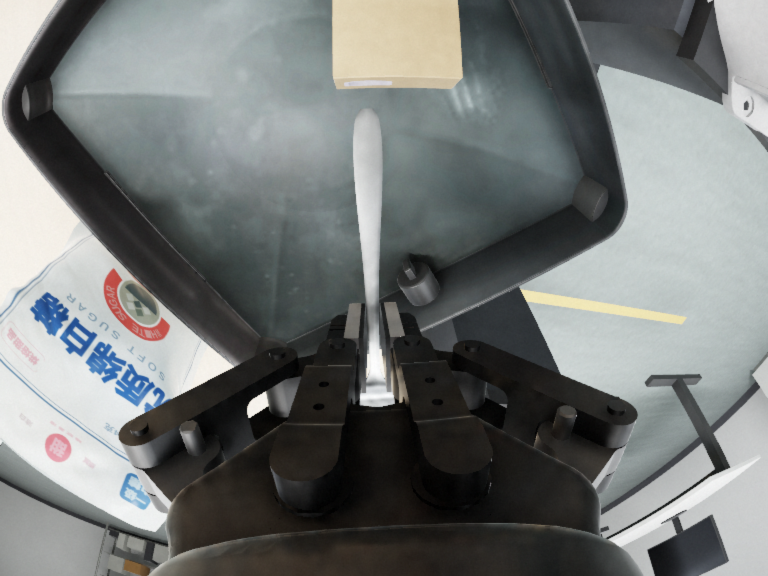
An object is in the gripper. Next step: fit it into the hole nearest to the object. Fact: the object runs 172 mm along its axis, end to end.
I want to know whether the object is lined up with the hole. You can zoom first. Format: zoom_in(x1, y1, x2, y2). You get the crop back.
zoom_in(250, 60, 420, 230)
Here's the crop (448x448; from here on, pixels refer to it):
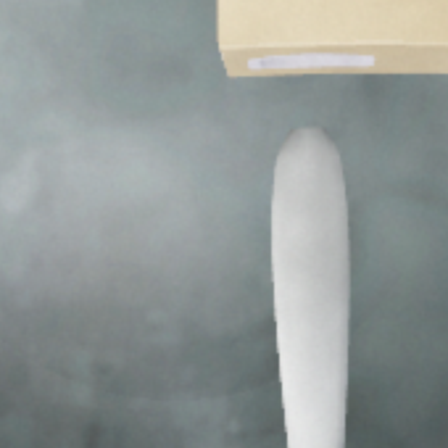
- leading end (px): [307, 128]
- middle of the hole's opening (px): [311, 60]
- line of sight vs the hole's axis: 75 deg
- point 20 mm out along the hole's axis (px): [314, 190]
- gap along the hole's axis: 11.4 mm
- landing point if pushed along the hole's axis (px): [305, 53]
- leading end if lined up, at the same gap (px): [312, 133]

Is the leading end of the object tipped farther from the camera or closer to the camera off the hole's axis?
closer

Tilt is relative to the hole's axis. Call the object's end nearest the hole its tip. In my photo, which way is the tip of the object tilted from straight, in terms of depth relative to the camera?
Toward the camera

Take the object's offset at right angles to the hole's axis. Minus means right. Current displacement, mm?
0.7 mm

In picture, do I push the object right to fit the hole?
Yes

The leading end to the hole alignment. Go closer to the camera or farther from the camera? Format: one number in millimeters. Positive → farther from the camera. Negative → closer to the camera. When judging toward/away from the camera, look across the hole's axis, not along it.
4.3
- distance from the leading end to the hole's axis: 4.4 mm
